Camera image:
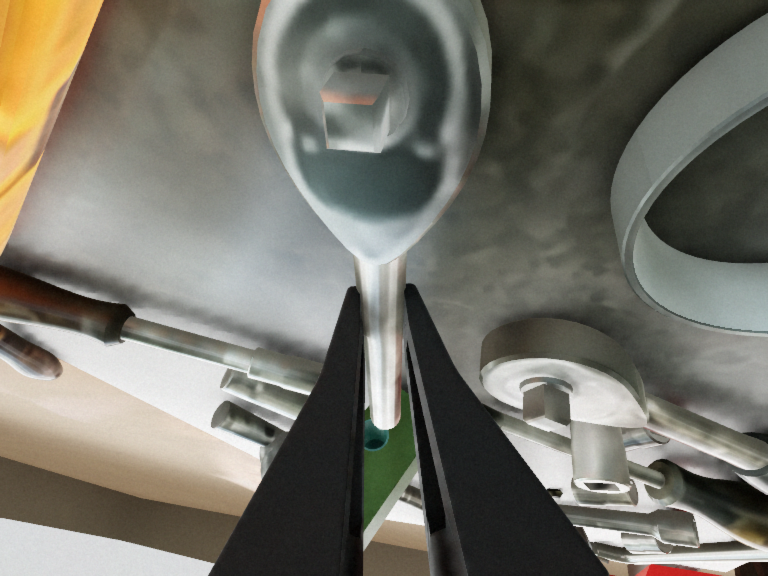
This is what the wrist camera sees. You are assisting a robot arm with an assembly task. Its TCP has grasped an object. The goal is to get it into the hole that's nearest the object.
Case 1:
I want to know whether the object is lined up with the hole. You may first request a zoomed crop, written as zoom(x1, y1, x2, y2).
zoom(320, 330, 490, 500)
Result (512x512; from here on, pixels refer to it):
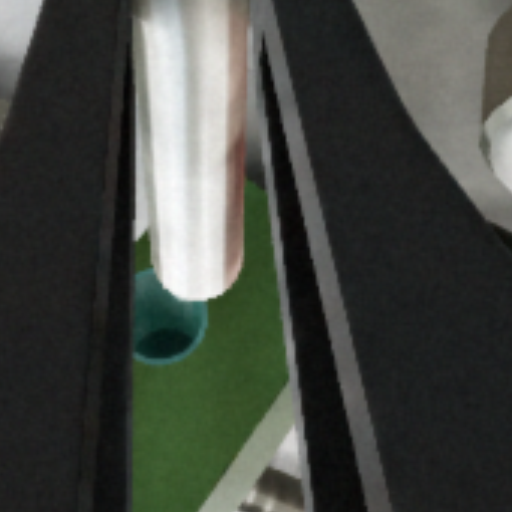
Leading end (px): [197, 260]
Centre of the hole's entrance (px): [159, 315]
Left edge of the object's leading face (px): [152, 265]
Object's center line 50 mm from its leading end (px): [191, 59]
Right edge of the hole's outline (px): [202, 310]
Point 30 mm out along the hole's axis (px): [151, 255]
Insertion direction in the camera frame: [0.02, 0.59, 0.81]
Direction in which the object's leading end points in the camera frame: [0.02, 0.67, 0.74]
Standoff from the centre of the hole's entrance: 41.1 mm
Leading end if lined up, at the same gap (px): [148, 228]
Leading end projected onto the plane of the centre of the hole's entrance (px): [201, 342]
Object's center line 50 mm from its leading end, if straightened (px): [190, 104]

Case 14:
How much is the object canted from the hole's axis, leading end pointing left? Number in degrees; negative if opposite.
1

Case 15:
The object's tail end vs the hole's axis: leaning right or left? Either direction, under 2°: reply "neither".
neither

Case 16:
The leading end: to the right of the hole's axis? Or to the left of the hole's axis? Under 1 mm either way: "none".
Right

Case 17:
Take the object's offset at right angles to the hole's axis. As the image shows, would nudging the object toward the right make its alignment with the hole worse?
Yes

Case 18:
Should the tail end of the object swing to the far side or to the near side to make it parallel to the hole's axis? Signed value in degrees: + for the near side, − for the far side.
6

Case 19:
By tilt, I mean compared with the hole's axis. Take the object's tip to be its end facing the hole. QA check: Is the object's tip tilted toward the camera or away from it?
The tip is tilted 6° toward the camera.

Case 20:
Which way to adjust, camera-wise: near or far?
Far.

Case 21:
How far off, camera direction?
5.2 mm too close to the camera.
